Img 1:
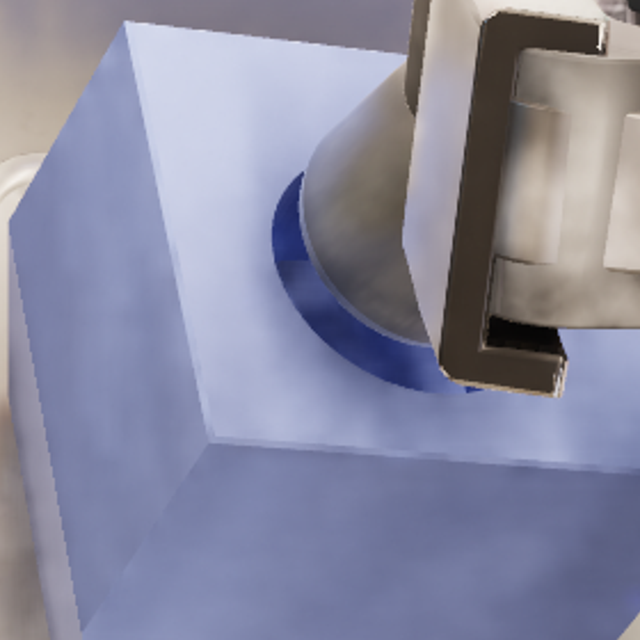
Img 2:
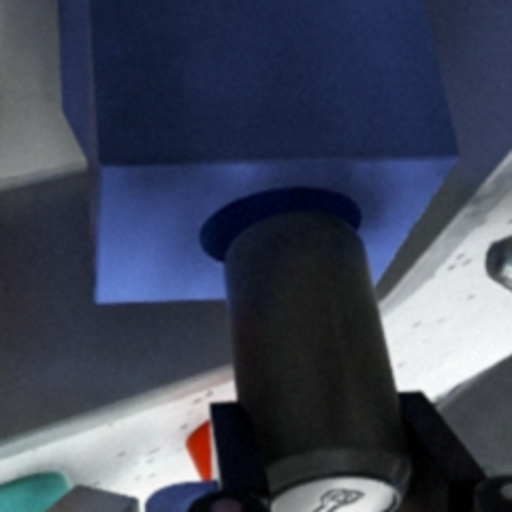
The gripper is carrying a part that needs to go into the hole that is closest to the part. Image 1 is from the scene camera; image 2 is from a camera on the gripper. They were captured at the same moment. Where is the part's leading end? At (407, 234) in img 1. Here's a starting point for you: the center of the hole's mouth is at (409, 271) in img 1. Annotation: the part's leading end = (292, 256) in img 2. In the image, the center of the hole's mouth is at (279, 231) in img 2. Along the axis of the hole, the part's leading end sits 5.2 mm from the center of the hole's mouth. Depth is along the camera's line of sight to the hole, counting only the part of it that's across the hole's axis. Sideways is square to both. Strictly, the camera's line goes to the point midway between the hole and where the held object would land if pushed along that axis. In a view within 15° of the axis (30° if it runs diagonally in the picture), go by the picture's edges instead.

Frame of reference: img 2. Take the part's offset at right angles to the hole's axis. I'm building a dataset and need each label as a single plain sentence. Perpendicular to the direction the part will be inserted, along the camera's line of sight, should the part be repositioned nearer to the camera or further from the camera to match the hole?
It should be repositioned nearer to the camera.

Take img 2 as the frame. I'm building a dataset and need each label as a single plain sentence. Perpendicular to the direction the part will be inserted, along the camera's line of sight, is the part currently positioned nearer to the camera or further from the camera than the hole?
It is positioned further from the camera.

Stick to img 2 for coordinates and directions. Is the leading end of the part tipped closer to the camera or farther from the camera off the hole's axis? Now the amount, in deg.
Farther, 12.0°

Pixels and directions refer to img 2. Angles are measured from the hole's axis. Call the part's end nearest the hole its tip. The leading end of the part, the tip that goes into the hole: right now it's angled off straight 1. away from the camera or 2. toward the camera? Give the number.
1
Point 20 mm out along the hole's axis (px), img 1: (482, 164)
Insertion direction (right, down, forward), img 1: [-0.44, 0.57, 0.70]
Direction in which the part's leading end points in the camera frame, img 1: [-0.52, 0.39, 0.77]
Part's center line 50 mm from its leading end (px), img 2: (329, 483)
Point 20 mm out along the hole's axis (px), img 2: (293, 321)
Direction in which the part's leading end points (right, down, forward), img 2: [-0.05, -0.82, 0.57]
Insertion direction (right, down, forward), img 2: [-0.08, -0.92, 0.39]
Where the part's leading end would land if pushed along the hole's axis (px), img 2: (289, 233)
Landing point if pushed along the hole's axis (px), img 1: (389, 261)

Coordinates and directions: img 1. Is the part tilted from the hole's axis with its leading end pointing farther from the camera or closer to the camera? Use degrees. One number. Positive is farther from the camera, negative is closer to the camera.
7.6

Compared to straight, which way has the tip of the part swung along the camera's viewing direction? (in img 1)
Away from the camera

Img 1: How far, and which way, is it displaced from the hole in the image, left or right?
2.4 mm left

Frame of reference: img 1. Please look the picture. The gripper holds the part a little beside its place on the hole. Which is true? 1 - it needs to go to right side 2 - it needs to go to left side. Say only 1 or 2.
1
